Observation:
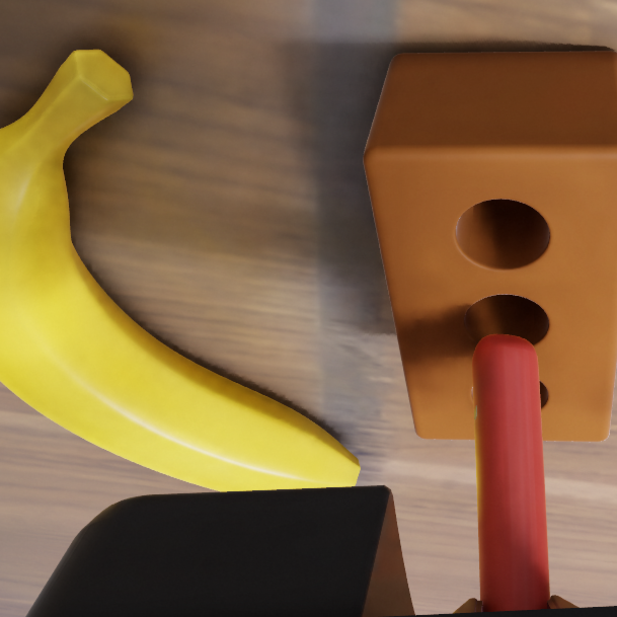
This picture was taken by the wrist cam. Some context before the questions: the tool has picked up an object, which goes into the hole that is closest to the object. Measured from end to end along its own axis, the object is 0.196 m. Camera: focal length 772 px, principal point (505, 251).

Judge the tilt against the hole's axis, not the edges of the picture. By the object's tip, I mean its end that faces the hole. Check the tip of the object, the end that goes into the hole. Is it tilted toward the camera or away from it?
Toward the camera
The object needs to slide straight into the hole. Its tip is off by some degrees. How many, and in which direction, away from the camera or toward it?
15 degrees, toward the camera.
